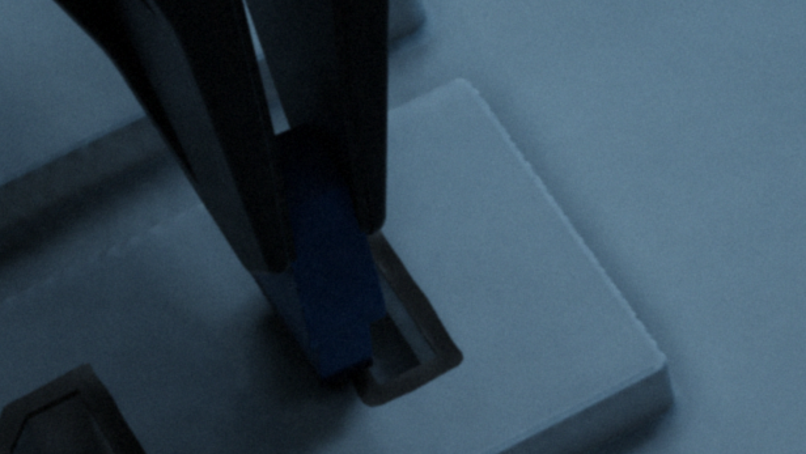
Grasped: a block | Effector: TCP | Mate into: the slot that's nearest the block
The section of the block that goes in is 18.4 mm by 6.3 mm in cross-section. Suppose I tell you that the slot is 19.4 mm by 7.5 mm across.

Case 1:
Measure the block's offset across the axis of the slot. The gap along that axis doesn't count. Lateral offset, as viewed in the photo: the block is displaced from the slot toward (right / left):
Left

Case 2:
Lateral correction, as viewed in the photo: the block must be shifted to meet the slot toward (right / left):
Right

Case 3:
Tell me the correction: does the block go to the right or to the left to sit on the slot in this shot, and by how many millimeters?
To the right, 6.5 millimeters

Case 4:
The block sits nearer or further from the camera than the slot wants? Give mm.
Nearer, 0.7 mm.

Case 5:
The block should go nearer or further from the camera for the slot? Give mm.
Further, 0.7 mm.

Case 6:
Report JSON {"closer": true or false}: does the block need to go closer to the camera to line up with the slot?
{"closer": false}

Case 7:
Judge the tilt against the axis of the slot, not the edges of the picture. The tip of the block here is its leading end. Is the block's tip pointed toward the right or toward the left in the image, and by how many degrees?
Toward the left, 7°

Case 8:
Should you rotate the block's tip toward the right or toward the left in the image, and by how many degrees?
Toward the right, 7°

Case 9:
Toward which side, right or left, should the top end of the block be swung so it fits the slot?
left

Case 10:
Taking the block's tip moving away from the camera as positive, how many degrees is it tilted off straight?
2°
